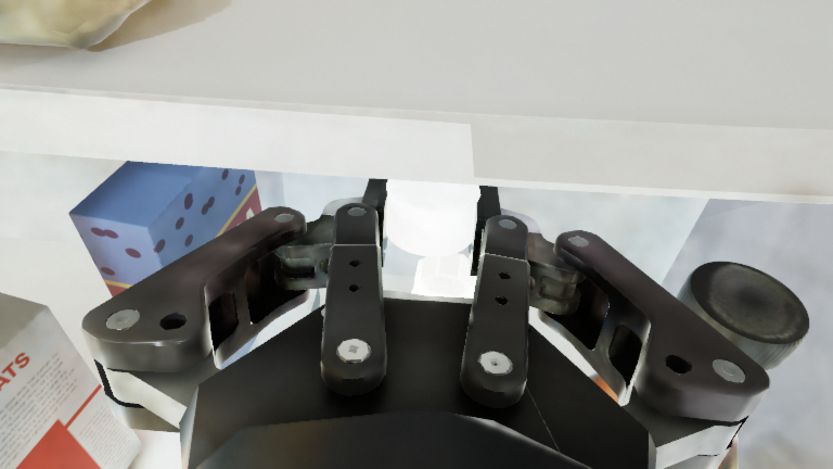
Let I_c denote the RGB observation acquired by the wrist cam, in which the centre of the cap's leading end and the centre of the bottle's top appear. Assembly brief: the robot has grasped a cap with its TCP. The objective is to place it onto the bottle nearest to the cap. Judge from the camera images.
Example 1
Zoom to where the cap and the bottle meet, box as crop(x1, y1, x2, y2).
crop(340, 150, 560, 370)
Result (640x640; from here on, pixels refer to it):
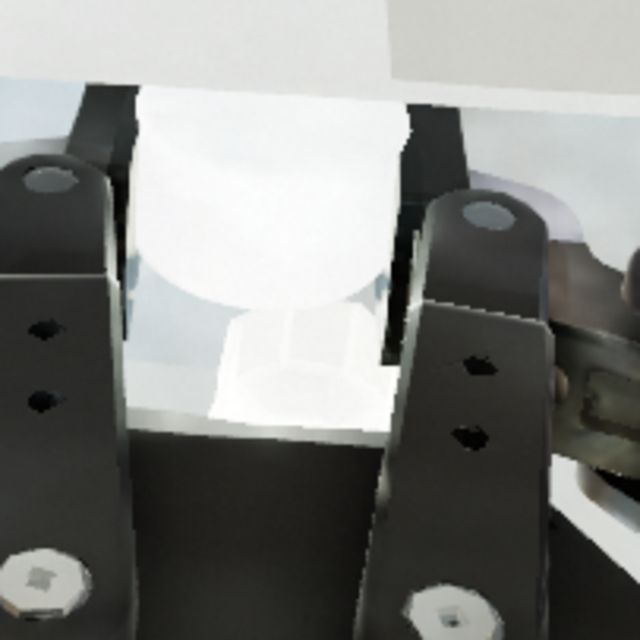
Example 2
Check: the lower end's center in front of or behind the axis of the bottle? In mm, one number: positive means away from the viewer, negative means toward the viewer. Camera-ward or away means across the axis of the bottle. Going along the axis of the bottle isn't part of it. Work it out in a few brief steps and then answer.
Lower end at [261, 228], bottle at [314, 360]
Gap along the axis ≈ 23.7 mm
Pushed straight on, it lands at [246, 369]
Its miss has a component of 17.6 px toward the viewer
Scale that way ≈ 5.72 px/mm
Offset = 17.6 / 5.72 = 3.1 mm
Answer: -3.1
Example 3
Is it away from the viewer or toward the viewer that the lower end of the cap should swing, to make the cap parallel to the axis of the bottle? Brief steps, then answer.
If it were straight, the cap would be seen about 49° from end-on
It's seen about 55° from end-on
Its rear end leans 55 - 49 = 6° away from the viewer, so its lower end points toward the viewer
Answer: Away
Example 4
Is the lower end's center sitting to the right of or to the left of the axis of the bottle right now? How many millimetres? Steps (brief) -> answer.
Lower end at [261, 228], bottle at [314, 360]
Gap along the axis ≈ 23.7 mm
Pushed straight on, it lands at [246, 369]
Its miss has a component of 66.3 px to the left
Scale that way ≈ 7.89 px/mm
Offset = 66.3 / 7.89 = 8.4 mm
Answer: Left, 8.4 mm
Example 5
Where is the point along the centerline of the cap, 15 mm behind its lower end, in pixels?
[272, 117]
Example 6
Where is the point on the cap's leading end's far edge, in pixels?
[272, 158]
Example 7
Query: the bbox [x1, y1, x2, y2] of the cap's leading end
[129, 157, 391, 310]
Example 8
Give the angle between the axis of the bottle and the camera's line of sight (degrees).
44°
